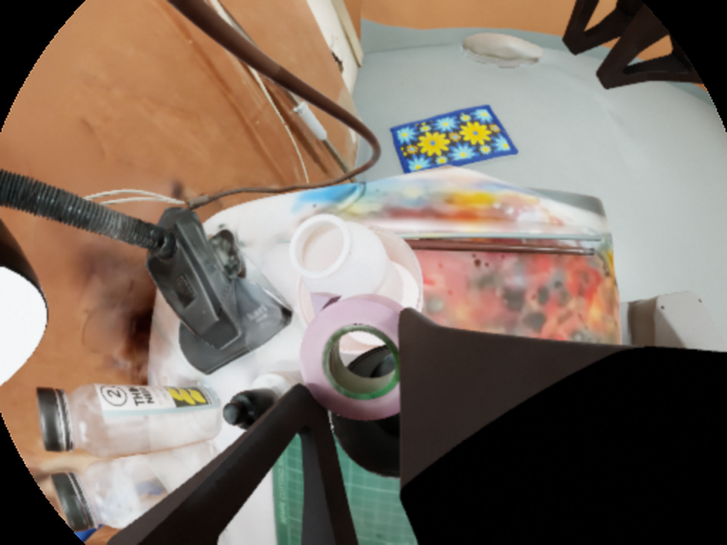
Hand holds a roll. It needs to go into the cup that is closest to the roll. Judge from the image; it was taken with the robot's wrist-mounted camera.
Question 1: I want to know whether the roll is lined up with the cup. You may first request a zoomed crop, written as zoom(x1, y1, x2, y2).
zoom(160, 90, 610, 540)
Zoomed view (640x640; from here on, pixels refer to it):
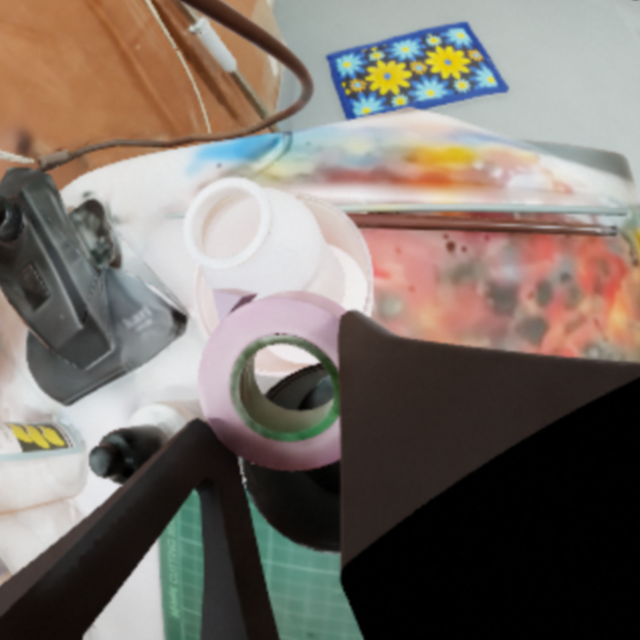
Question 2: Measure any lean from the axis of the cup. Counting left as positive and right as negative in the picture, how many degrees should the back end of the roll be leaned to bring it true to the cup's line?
3°
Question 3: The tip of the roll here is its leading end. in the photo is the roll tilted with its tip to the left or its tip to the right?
left
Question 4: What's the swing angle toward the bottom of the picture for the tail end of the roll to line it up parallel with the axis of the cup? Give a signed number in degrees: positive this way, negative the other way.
-14
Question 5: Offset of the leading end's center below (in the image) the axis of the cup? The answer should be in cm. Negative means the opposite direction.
-2.98
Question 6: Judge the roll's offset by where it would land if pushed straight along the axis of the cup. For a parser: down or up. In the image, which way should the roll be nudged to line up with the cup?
down
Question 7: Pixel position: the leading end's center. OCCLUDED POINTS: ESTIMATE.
[297, 370]
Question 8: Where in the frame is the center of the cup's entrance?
[339, 464]
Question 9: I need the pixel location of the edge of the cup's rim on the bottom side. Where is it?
[337, 552]
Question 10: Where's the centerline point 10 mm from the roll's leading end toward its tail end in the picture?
[289, 380]
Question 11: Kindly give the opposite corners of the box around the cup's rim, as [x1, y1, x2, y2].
[243, 364, 442, 552]
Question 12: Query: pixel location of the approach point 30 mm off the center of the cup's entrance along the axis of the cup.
[318, 494]
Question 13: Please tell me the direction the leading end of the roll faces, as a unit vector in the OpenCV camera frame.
[0.22, 0.03, 0.98]
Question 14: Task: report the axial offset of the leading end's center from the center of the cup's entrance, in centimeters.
1.78
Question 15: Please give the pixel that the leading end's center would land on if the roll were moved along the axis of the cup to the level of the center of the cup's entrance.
[312, 369]
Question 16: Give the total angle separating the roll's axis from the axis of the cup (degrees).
15
